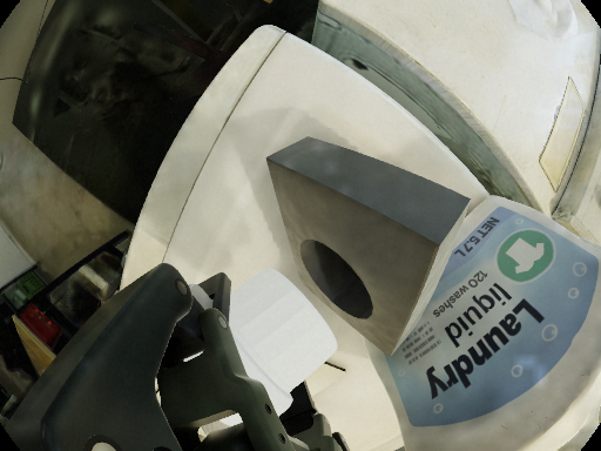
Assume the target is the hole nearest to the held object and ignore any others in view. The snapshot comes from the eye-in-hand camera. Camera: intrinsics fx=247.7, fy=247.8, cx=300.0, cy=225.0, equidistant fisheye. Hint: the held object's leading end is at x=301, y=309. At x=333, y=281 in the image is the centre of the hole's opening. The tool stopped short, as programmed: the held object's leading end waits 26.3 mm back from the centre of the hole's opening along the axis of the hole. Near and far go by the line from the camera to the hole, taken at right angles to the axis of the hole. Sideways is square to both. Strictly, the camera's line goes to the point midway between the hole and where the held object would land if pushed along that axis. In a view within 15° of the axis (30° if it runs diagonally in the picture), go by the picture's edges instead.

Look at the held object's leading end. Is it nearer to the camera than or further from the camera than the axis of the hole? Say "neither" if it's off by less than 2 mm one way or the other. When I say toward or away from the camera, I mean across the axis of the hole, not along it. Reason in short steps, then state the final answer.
Leading end at x=301, y=309, hole at x=333, y=281
Gap along the axis ≈ 26.3 mm
Pushed straight in, it lands at x=336, y=279
Its miss has a component of 3.0 px nearer to the camera
Scale that way ≈ 0.63 px/mm
Offset = 3.0 / 0.63 = 4.8 mm
Final answer: nearer
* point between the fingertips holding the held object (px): x=250, y=326
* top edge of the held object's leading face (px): x=268, y=269
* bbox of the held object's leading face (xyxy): [268, 266, 339, 348]
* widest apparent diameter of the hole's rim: 101 px
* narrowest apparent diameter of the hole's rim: 38 px
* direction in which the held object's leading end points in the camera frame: [0.75, -0.53, 0.38]
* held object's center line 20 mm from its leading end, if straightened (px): x=272, y=332
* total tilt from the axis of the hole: 1°
